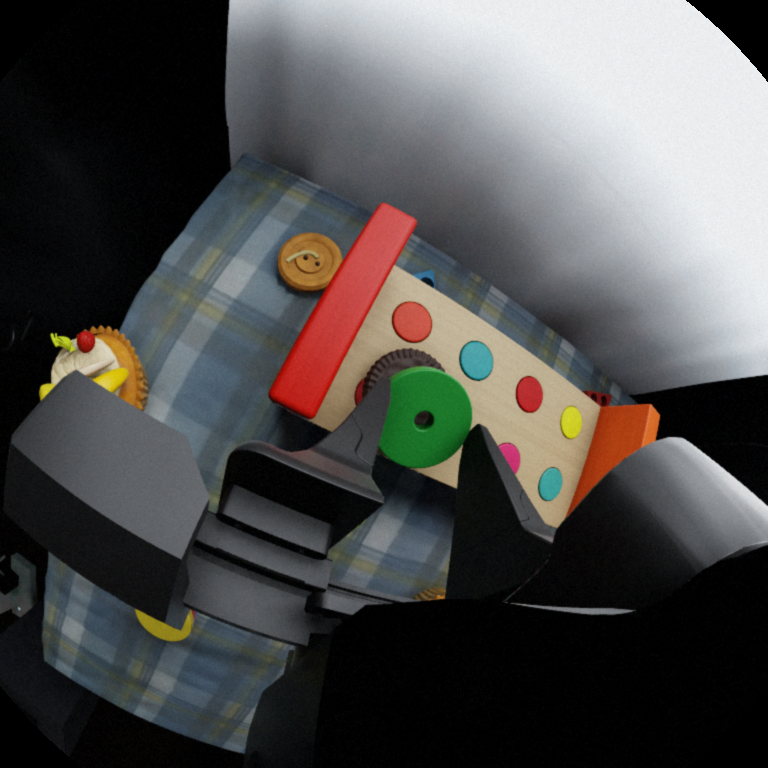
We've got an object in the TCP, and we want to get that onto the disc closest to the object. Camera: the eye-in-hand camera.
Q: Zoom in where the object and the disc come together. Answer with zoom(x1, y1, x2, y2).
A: zoom(280, 280, 520, 520)
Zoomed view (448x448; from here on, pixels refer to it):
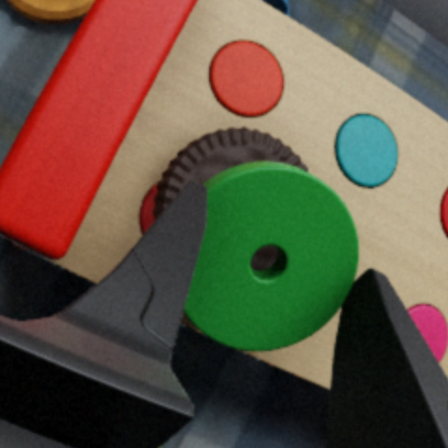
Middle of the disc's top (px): (245, 214)
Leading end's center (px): (260, 253)
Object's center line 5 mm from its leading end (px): (265, 260)
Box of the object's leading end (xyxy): [167, 161, 347, 338]
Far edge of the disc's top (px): (322, 209)
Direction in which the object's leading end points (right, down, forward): [-0.14, -0.21, 0.97]
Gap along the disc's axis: 16.0 mm
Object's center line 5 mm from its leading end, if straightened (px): (268, 253)

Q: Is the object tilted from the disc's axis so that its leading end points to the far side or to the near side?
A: Far side

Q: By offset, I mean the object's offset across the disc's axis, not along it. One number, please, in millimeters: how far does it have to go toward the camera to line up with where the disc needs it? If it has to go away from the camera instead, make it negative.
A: -3.2 mm

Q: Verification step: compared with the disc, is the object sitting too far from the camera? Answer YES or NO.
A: NO

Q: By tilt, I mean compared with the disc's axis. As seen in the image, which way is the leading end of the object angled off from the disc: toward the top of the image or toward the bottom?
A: top

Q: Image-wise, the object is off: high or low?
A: Low

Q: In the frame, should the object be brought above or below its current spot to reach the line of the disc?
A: Above
